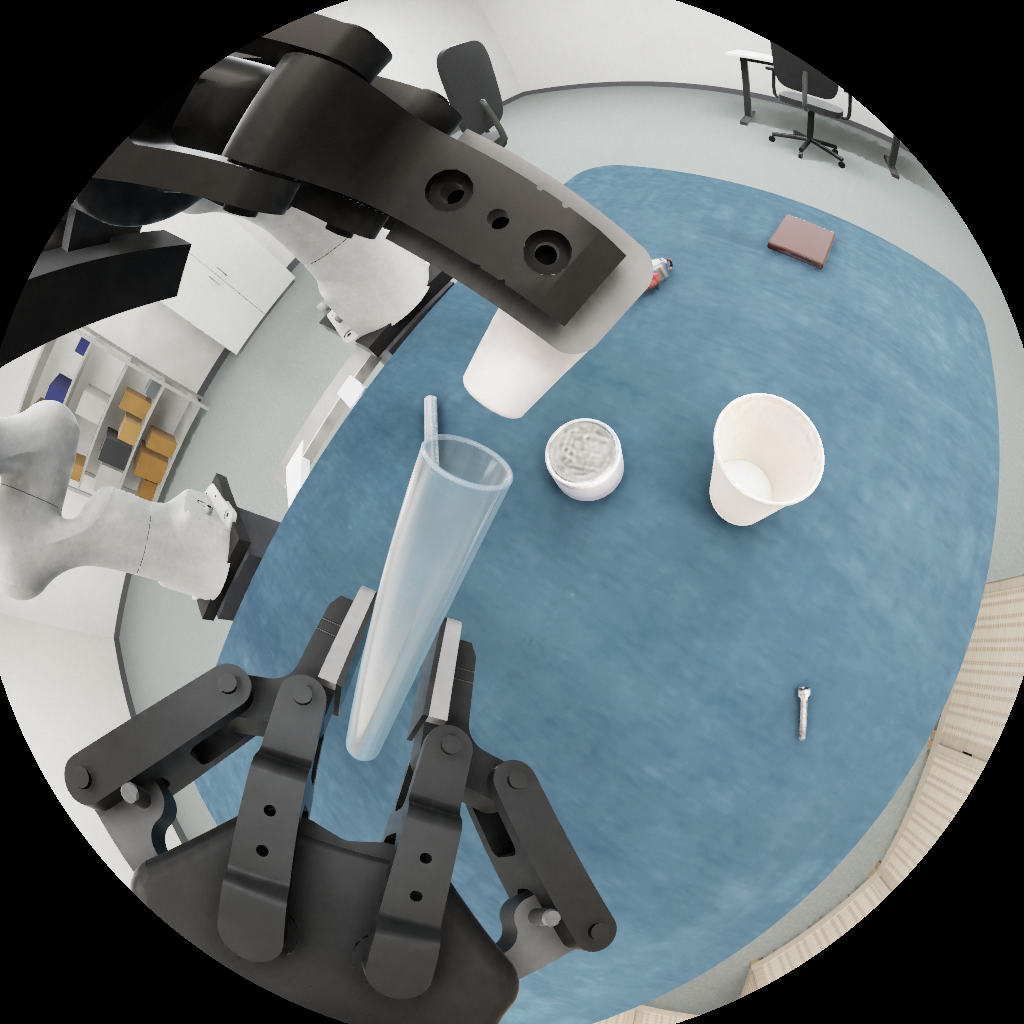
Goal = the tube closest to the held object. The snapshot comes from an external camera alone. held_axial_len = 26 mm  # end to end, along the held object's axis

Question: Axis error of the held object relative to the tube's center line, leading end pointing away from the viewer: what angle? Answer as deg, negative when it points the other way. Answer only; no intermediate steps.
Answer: +3.6
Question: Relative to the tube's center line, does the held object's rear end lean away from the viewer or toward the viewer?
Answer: Toward
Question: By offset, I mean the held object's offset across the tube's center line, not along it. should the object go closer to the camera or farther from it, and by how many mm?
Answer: closer to the camera, 5.2 mm
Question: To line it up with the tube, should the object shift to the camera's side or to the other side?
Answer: the camera's side
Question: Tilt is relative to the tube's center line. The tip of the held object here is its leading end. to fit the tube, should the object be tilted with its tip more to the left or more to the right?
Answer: right
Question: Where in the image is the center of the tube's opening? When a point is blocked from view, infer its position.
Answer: [468, 458]
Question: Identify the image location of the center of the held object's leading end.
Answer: [491, 397]
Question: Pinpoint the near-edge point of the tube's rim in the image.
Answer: [461, 477]
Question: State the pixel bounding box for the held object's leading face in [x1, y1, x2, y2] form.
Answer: [460, 376, 521, 420]
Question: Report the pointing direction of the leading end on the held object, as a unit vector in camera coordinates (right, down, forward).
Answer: [-0.56, 0.65, 0.51]
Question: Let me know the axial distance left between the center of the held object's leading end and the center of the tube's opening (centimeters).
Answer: 1.29 cm
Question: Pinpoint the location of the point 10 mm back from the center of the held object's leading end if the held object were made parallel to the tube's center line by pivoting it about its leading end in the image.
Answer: [510, 355]
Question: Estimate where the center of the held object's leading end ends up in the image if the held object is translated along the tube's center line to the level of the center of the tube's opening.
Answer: [470, 448]
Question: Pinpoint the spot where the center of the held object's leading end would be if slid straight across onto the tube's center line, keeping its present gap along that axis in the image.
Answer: [491, 405]
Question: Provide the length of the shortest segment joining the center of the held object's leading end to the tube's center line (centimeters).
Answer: 0.52 cm
